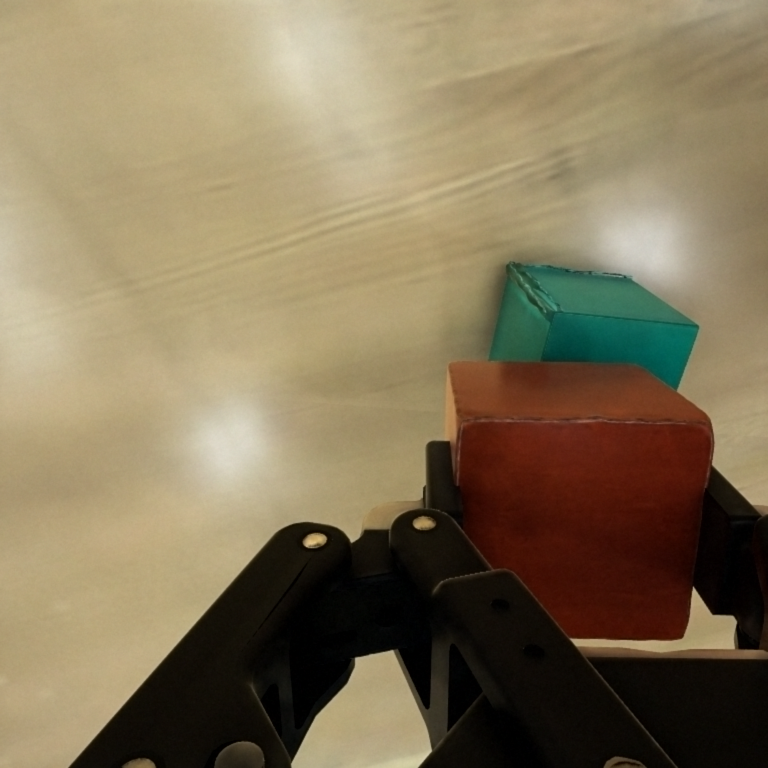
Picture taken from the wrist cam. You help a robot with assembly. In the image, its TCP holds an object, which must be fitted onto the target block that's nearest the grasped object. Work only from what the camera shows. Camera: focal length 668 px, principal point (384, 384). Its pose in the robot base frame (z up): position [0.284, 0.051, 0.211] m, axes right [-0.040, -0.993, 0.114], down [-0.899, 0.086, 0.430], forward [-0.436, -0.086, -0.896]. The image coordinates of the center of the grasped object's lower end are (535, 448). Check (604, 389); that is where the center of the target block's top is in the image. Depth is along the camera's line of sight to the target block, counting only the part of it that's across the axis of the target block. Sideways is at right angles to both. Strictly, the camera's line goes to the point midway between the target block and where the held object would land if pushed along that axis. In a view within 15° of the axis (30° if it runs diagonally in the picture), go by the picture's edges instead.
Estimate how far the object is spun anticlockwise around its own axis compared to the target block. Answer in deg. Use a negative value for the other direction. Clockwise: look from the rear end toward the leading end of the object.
8
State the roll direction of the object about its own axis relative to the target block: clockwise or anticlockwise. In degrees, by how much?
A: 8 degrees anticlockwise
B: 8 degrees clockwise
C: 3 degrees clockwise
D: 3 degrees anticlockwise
A
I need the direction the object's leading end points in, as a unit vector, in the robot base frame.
[-0.19, -0.15, -0.97]
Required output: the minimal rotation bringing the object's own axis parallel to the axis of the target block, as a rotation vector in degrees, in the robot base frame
[9, -11, 0]
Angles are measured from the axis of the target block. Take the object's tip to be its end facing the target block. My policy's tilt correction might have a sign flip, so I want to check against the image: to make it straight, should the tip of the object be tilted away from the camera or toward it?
The tip should be tilted toward the camera.
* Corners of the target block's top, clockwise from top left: (549, 309), (702, 325), (653, 460), (513, 450)
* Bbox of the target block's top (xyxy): [513, 309, 702, 460]
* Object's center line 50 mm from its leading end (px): (578, 536)
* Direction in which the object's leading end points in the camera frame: [0.04, -0.26, 0.96]
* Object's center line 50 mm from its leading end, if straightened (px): (611, 572)
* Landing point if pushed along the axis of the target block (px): (521, 426)
